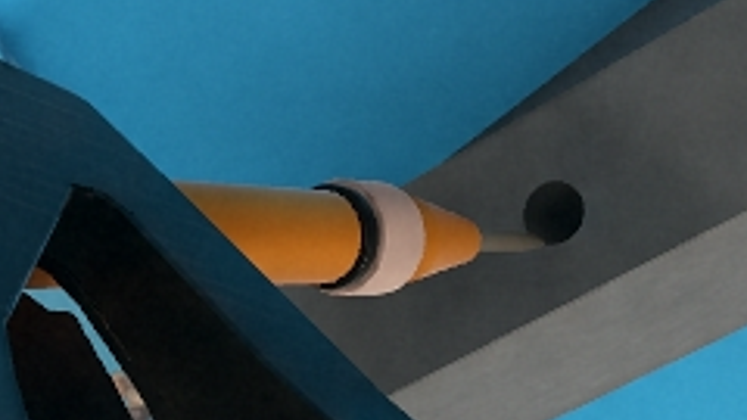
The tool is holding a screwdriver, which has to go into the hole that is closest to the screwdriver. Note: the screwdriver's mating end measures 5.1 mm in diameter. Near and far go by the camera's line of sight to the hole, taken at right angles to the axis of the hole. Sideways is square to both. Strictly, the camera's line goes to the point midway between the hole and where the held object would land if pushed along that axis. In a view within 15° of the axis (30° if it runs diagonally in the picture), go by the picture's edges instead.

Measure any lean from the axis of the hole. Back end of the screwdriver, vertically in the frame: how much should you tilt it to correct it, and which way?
10°, up
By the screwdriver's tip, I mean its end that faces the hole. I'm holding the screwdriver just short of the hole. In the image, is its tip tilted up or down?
Up
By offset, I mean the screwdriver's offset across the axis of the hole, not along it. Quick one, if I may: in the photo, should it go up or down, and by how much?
Up, 4 mm
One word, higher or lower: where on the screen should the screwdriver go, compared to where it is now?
higher
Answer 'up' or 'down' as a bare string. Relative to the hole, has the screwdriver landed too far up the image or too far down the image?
down
